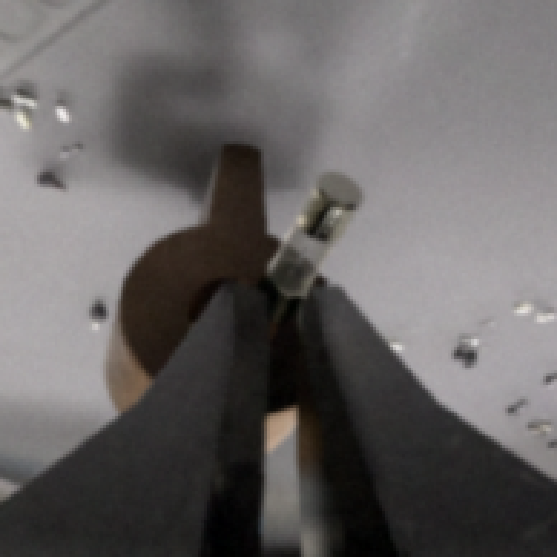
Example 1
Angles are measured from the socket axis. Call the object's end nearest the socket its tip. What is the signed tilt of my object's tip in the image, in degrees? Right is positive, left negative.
-2.5°

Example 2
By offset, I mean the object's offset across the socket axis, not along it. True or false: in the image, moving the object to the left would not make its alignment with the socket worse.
True

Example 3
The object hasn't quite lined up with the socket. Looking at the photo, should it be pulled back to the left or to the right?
It should be pulled back to the left.

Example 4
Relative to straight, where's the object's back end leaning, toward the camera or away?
It's leaning away from the camera.

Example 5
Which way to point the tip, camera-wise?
Away from the camera.

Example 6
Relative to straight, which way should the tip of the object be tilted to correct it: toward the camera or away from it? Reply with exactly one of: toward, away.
away

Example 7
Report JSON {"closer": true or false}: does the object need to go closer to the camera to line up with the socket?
{"closer": false}

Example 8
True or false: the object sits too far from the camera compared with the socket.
False
